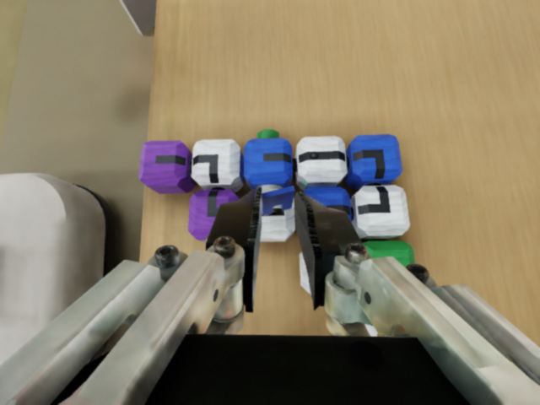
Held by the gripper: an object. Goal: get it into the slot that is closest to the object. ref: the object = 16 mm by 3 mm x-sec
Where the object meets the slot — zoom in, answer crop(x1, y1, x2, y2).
crop(220, 160, 320, 260)
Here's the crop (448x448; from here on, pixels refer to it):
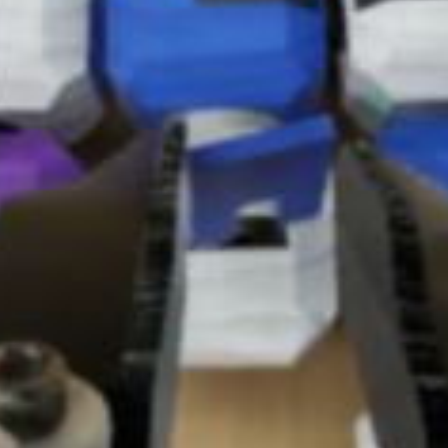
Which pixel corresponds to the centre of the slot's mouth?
(219, 231)
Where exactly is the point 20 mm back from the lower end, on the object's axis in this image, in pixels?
(260, 152)
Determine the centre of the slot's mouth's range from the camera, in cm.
15.3 cm
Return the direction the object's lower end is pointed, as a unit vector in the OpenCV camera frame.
[-0.02, 0.44, 0.90]
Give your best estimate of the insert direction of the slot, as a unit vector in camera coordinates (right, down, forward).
[0.03, 0.22, 0.97]
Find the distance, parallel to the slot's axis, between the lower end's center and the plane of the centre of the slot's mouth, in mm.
Unclear when looking along the axis: probably 0 to 7 mm. A look from the side would help.
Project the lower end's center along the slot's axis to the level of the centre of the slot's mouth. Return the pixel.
(253, 236)
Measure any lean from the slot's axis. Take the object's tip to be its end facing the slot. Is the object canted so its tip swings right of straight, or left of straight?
Left
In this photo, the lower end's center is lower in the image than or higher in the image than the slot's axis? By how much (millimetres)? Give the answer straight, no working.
Lower, 0.6 mm
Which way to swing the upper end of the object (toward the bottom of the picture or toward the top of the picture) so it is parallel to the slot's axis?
Down
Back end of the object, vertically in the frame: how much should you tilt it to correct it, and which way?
13.3°, down
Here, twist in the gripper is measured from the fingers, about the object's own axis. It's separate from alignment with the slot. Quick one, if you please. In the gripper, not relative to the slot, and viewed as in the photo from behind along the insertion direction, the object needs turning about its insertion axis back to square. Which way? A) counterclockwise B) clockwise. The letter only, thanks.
B
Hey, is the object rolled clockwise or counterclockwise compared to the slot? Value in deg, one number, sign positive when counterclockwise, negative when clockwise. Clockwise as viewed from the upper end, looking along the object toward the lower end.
+16.1
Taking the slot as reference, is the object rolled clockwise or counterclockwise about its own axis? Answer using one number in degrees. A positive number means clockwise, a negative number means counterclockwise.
-16.1
